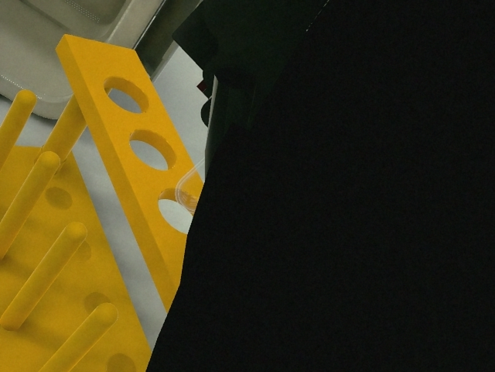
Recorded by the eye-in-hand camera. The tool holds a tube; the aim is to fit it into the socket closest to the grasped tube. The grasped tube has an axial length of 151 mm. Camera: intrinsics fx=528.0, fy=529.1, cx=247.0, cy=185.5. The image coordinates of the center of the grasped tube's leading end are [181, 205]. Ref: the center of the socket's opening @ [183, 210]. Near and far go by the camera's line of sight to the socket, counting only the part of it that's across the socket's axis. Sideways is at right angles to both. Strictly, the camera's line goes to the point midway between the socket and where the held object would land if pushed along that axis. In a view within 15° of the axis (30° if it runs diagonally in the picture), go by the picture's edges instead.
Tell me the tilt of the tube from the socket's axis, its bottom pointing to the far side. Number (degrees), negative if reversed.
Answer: -15.6
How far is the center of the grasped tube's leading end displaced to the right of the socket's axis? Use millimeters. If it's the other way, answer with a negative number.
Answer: -2
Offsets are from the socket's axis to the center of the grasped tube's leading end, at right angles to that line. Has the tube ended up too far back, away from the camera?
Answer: No
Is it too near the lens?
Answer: Yes
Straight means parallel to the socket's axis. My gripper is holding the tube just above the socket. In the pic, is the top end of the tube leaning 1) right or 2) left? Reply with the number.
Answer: 1
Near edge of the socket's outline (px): [170, 224]
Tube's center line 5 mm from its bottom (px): [191, 197]
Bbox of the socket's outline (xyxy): [158, 188, 206, 234]
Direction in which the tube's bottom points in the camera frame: [-0.72, 0.63, 0.28]
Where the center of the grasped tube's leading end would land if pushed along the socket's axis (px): [168, 220]
